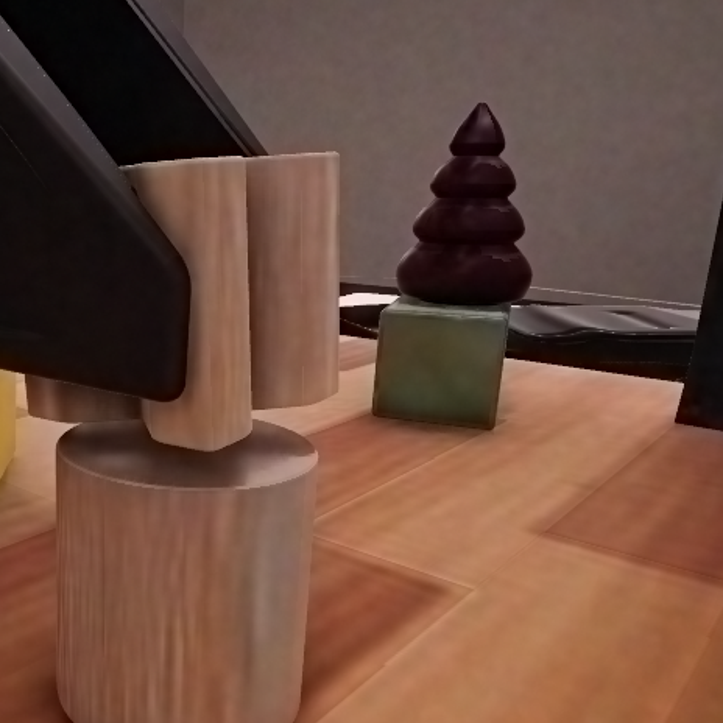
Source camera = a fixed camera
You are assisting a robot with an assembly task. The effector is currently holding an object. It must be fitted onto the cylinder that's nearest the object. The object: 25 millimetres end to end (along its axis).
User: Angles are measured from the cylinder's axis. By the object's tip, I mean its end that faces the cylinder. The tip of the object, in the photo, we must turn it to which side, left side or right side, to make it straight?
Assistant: left

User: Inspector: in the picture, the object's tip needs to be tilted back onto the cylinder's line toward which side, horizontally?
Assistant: Left

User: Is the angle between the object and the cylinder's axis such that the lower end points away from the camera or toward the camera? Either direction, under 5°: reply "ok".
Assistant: ok

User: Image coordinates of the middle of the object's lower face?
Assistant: (183, 404)

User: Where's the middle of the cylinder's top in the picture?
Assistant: (185, 442)

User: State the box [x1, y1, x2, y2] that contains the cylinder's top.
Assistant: [55, 409, 319, 487]

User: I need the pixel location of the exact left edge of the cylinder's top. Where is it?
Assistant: (55, 437)

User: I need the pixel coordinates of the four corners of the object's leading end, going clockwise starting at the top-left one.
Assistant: (22, 416), (164, 369), (344, 392), (212, 454)

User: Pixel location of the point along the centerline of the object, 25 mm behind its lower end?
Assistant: (172, 164)

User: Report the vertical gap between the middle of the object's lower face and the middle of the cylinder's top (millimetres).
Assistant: 4.2 mm

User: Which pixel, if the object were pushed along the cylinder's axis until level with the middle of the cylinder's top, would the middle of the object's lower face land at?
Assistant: (182, 441)

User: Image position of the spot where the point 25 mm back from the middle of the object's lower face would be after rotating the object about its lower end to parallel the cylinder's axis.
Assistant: (191, 163)
